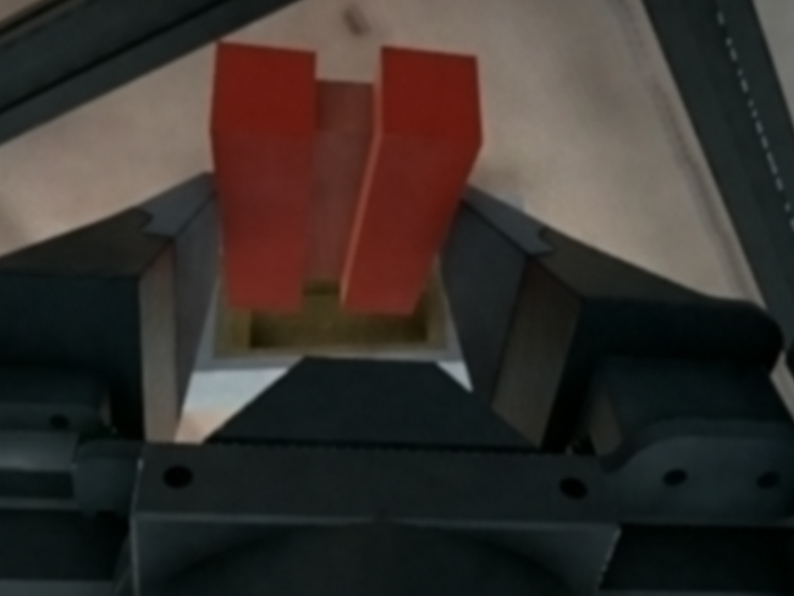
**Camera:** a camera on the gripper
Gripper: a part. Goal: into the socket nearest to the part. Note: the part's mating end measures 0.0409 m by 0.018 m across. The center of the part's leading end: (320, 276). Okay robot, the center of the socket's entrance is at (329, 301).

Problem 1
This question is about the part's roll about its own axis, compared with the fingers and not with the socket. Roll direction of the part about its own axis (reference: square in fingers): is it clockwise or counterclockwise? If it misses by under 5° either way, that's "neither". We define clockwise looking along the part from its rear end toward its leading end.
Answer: neither
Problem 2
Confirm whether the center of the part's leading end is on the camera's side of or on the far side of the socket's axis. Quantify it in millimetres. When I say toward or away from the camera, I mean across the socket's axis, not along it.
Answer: Camera's side, 2.3 mm
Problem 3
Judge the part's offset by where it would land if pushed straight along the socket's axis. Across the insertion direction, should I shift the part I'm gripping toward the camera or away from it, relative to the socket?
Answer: I should shift it away from the camera.
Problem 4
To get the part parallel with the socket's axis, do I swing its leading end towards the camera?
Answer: Yes
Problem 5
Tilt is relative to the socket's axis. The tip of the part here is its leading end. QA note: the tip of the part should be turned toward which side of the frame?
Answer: Right
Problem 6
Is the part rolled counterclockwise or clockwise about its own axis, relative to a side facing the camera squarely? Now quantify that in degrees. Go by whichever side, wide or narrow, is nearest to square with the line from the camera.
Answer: Counterclockwise, 7°
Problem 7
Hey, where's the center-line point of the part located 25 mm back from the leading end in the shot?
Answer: (329, 218)
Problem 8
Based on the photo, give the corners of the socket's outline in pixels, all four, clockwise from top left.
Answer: (237, 263), (424, 255), (427, 341), (231, 349)
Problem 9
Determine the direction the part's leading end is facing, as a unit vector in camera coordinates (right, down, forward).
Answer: [-0.11, 0.46, 0.88]
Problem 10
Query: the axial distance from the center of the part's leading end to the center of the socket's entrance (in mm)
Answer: 17.2 mm
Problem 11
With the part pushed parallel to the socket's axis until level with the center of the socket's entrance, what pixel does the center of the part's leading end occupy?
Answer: (330, 310)
